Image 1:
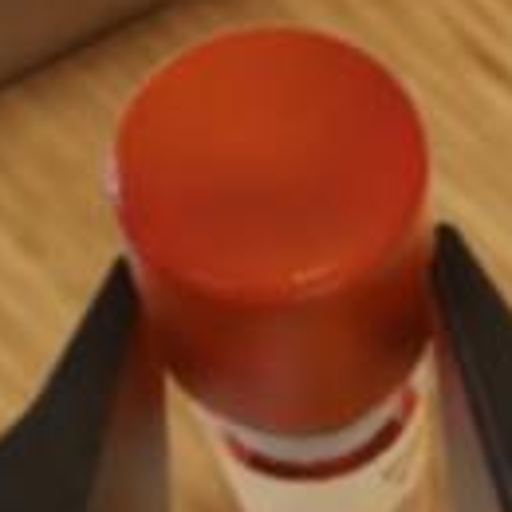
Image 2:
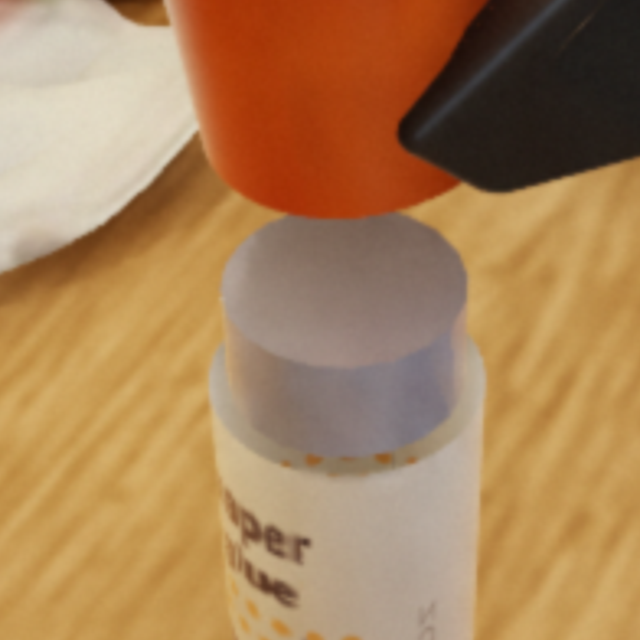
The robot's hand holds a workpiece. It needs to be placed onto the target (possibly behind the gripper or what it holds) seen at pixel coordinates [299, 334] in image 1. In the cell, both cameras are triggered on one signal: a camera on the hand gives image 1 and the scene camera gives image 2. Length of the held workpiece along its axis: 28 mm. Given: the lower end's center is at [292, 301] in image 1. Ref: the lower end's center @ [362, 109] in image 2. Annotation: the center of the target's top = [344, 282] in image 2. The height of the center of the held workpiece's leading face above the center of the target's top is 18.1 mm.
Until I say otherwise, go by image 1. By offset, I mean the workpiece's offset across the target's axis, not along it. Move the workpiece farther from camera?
Yes
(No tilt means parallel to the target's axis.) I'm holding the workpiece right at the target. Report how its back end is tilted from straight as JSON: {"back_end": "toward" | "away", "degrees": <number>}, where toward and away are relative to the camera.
{"back_end": "away", "degrees": 8.5}
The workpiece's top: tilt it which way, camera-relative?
Toward the camera.
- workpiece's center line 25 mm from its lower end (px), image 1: [275, 168]
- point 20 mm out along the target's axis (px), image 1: [288, 273]
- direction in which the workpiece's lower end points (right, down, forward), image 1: [0.06, 0.53, 0.84]
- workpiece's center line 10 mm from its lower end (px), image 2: [342, 11]
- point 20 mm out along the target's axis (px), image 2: [339, 97]
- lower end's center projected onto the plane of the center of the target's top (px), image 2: [365, 275]
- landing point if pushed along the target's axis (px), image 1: [301, 354]
